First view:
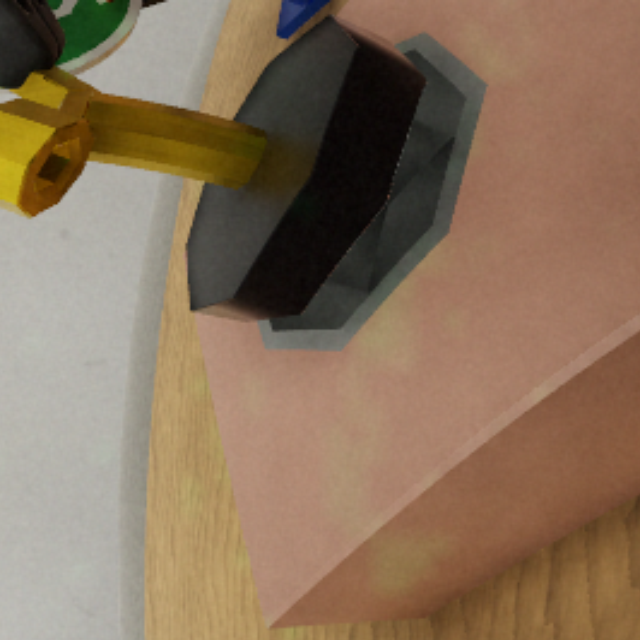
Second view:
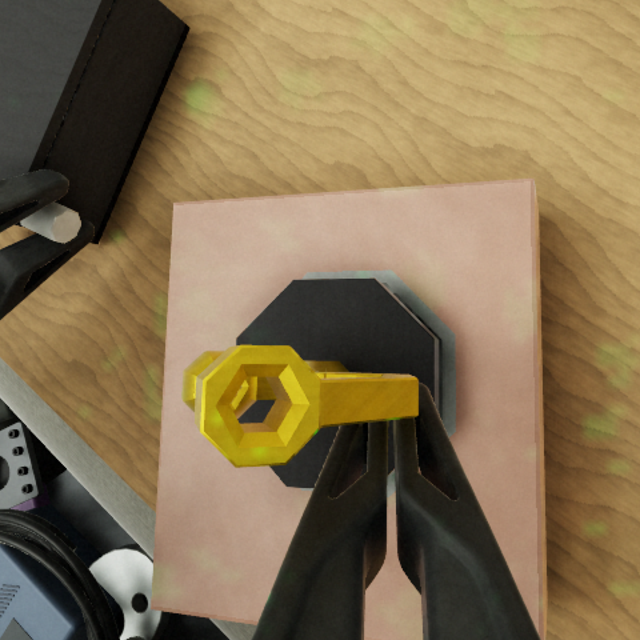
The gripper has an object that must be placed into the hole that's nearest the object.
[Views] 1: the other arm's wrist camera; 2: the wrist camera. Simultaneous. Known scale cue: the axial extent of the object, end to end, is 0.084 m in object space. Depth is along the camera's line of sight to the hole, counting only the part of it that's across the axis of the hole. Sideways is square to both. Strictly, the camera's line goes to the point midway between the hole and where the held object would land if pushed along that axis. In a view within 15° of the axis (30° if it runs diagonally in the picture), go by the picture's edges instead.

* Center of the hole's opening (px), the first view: (337, 187)
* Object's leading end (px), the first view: (315, 180)
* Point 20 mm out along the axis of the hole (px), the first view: (206, 150)
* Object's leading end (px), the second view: (342, 380)
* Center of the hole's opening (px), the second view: (346, 379)
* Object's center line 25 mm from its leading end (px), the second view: (308, 383)
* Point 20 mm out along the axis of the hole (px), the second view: (314, 383)
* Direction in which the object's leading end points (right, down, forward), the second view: [0.19, 0.14, 0.97]
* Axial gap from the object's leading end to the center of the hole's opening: 0.0035 m
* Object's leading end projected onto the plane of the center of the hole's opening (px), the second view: (347, 379)
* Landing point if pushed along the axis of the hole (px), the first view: (336, 187)

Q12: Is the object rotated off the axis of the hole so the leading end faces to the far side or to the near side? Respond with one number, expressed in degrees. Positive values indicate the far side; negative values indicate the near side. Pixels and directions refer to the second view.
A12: +4.7

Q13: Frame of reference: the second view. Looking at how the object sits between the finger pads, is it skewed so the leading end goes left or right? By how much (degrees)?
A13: 11.7° right

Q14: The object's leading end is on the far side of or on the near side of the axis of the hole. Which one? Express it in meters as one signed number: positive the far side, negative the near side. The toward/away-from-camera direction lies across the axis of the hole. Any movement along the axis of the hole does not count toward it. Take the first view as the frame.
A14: +0.0003

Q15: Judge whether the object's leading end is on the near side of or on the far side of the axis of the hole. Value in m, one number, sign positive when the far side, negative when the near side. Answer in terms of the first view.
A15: +0.0003
